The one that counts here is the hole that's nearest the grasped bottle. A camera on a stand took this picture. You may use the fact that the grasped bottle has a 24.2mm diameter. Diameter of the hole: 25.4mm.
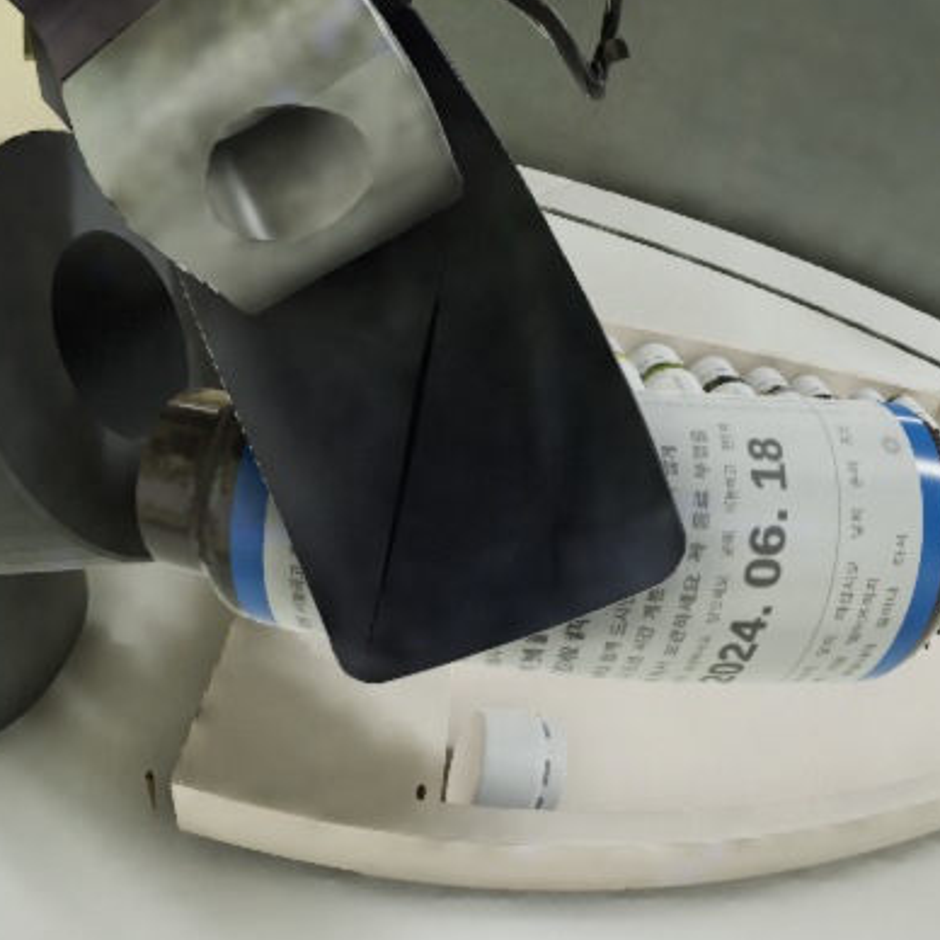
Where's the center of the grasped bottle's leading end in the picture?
(189, 478)
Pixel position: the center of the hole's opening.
(128, 333)
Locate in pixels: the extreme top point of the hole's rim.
(102, 230)
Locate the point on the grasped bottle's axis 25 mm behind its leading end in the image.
(441, 516)
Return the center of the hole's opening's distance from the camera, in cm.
7.5 cm
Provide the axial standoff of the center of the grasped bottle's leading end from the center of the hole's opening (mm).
7
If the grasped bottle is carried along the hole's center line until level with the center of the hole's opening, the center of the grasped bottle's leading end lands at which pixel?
(132, 488)
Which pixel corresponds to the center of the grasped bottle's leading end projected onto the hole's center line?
(180, 316)
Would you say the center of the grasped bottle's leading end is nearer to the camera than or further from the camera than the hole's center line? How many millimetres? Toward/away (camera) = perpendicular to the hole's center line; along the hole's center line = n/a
7 mm nearer
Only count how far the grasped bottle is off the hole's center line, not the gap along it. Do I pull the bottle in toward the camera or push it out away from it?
Push it out away from the camera, 7 mm.
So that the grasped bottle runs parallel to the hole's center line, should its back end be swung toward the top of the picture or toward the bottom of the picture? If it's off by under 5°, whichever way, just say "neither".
up
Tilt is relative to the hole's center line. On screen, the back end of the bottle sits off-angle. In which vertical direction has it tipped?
Down
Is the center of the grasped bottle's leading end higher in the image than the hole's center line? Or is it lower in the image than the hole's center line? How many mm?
17 mm lower
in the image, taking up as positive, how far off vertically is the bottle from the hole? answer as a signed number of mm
-17 mm
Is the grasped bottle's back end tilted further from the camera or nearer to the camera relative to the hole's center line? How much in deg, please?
2° nearer
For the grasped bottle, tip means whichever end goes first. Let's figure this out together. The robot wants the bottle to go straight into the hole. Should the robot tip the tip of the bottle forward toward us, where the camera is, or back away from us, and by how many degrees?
Forward toward us, 2 degrees.
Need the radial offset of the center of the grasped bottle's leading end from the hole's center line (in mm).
18
